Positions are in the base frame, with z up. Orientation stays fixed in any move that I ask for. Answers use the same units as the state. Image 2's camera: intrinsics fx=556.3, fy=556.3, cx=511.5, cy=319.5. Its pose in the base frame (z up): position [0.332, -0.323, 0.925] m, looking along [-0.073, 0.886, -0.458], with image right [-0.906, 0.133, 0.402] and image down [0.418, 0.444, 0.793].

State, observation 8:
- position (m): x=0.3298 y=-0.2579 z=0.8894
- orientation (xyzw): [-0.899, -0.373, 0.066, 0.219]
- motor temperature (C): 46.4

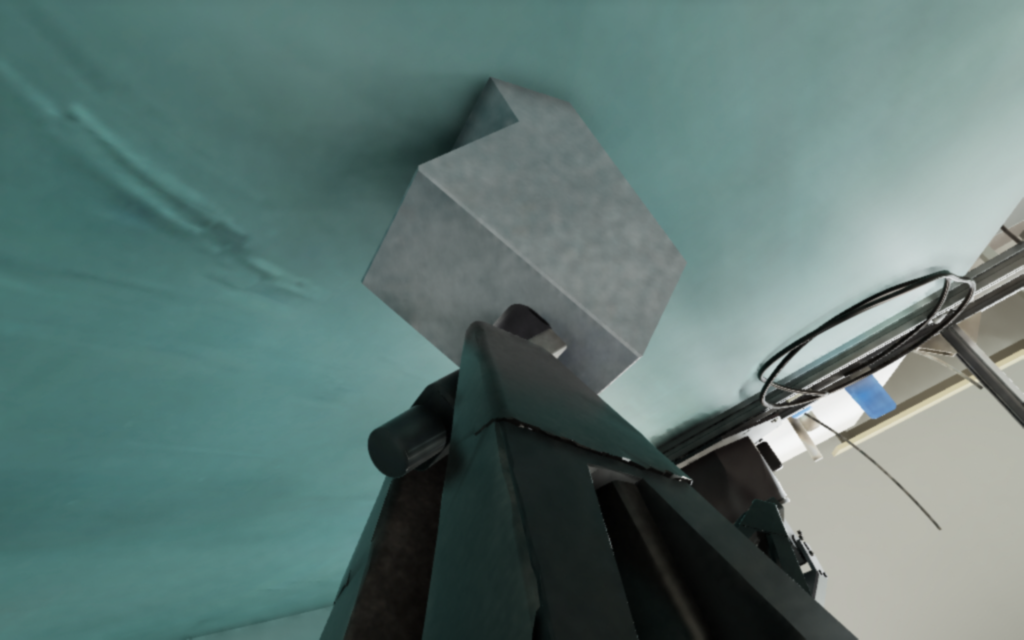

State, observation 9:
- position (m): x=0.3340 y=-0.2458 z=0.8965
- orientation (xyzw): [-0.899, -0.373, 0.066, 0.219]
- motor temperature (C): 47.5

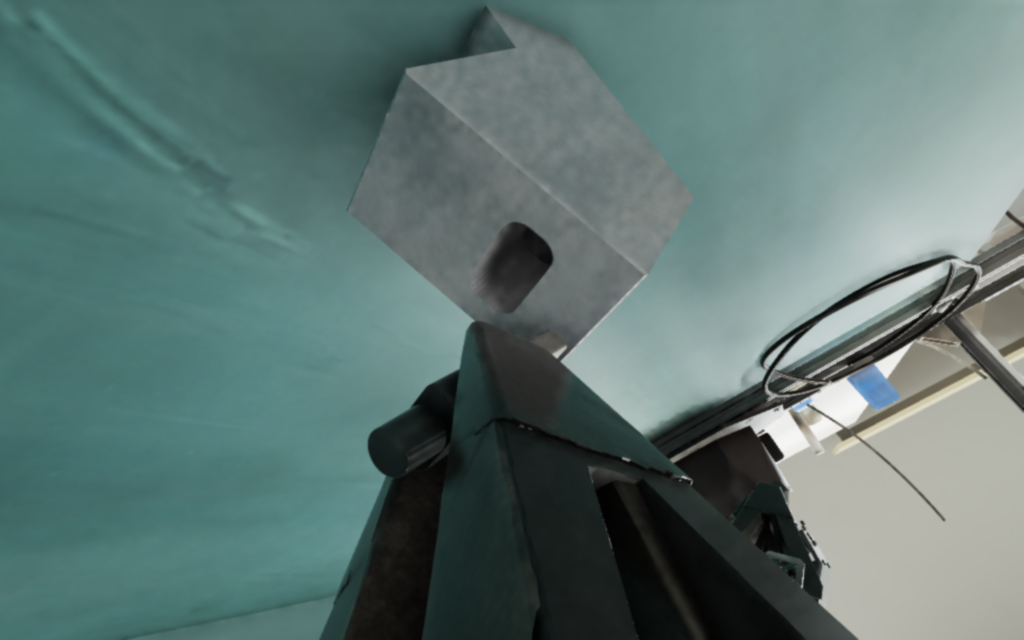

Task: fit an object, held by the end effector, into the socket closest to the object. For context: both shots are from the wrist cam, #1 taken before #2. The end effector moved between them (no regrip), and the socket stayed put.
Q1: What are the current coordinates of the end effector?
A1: x=0.3340 y=-0.2458 z=0.8965
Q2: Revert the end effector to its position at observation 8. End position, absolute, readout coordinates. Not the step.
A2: x=0.3298 y=-0.2579 z=0.8894
